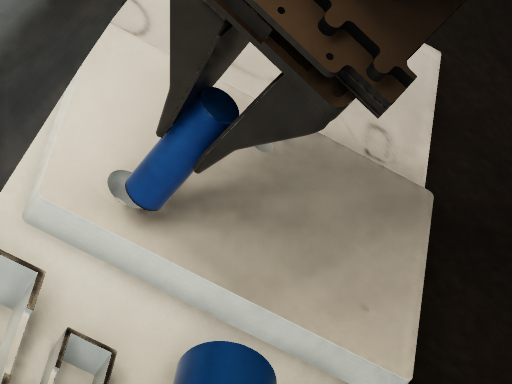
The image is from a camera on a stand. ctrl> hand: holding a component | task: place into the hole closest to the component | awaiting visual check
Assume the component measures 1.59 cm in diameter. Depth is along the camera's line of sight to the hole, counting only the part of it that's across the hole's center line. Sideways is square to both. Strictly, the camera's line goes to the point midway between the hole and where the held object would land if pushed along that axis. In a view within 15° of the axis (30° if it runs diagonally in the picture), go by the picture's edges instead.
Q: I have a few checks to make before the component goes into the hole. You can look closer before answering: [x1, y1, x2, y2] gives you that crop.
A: [40, 50, 290, 300]
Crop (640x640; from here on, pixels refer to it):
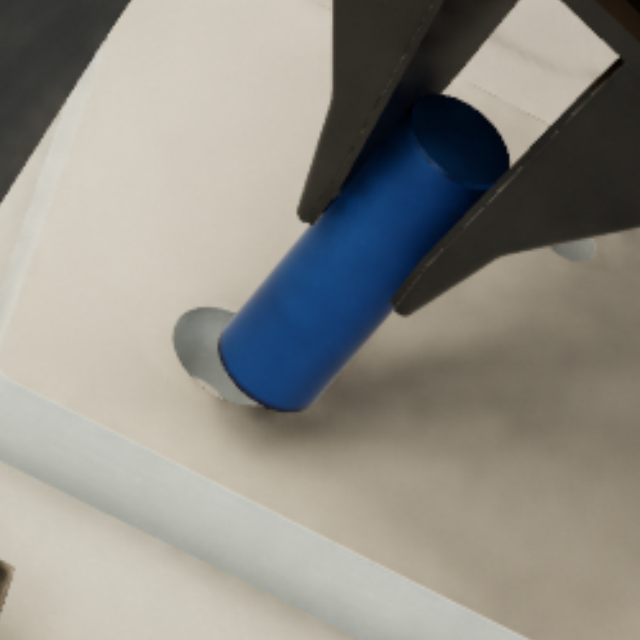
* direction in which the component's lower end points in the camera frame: [-0.53, 0.59, 0.61]
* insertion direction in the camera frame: [-0.48, 0.62, 0.62]
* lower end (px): (267, 367)
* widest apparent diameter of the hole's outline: 125 px
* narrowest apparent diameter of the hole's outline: 80 px
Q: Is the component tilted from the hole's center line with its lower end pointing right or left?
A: left
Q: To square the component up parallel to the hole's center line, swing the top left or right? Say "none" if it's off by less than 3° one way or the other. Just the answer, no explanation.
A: left
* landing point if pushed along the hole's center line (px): (236, 410)
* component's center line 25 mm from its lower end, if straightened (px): (350, 249)
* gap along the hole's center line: 9 mm
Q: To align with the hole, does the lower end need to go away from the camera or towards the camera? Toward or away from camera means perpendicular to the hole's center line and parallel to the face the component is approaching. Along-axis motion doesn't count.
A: away
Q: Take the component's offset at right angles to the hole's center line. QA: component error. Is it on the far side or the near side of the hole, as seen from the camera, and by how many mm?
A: Near side, 9 mm
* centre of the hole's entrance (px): (230, 355)
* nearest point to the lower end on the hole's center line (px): (260, 312)
